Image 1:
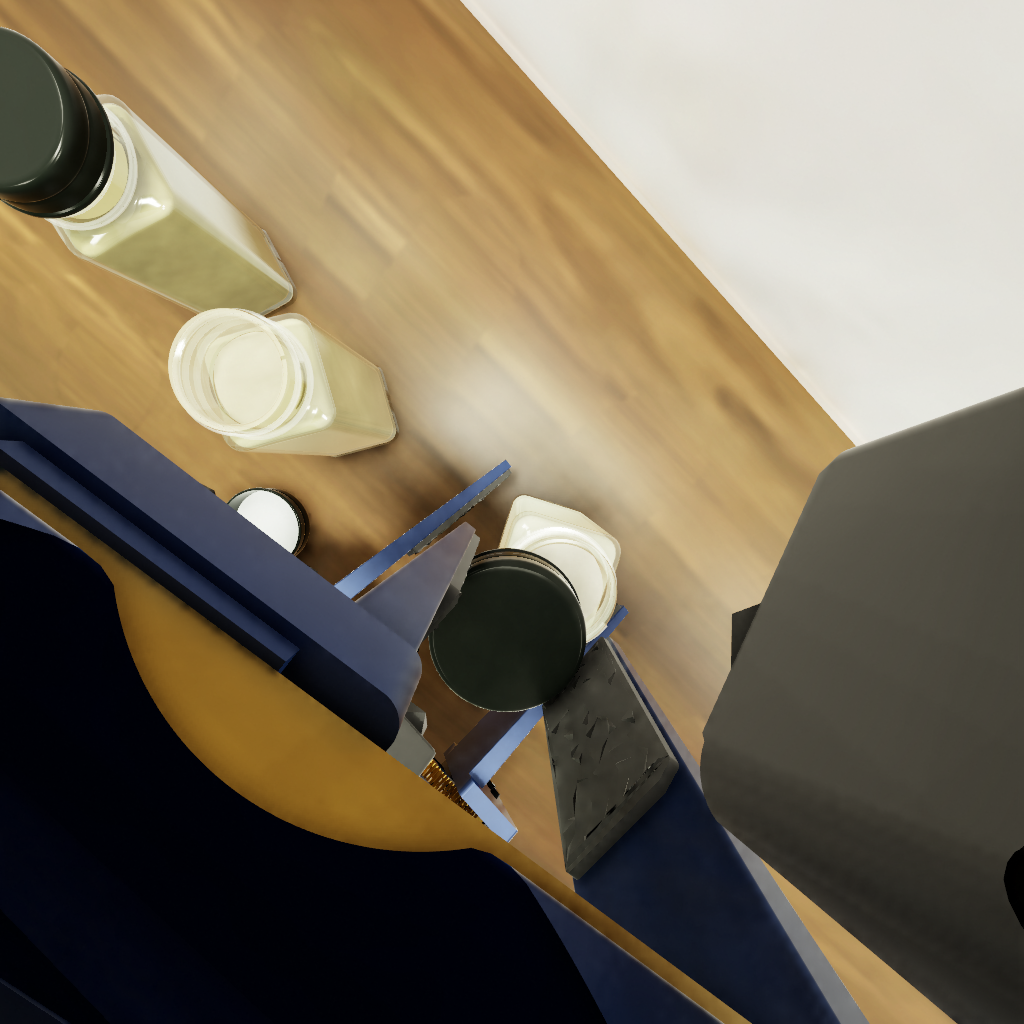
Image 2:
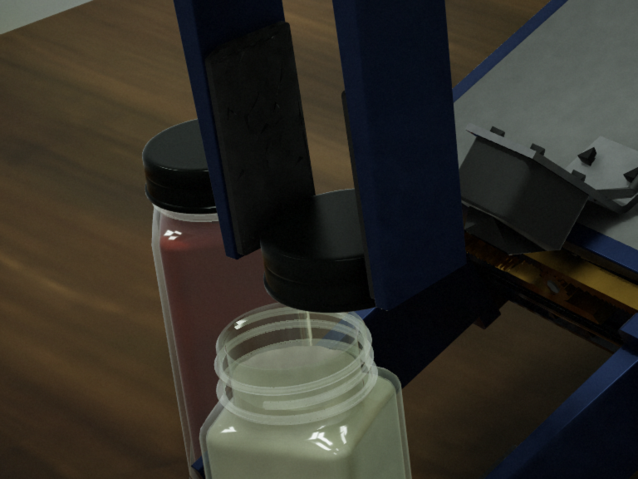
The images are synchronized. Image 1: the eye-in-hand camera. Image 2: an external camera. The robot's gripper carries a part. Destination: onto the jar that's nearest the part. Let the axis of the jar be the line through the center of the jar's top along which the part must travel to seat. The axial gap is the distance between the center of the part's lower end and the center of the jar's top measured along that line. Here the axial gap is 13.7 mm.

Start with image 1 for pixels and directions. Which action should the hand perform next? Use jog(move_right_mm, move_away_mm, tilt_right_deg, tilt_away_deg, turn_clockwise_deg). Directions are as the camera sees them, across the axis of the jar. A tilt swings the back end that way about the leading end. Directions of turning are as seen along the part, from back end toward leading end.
jog(16.1, -1.4, -1, 0, 0)
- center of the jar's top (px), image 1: (559, 594)
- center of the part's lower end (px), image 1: (507, 620)
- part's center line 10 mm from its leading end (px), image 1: (507, 634)
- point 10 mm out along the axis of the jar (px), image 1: (563, 604)
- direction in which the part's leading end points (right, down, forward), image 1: [-0.01, -0.11, 0.99]
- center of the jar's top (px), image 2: (290, 333)
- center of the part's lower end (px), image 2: (351, 271)
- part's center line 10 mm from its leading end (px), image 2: (345, 233)
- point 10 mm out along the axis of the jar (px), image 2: (285, 296)
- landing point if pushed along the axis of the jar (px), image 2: (358, 323)
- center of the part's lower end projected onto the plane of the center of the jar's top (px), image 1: (508, 605)
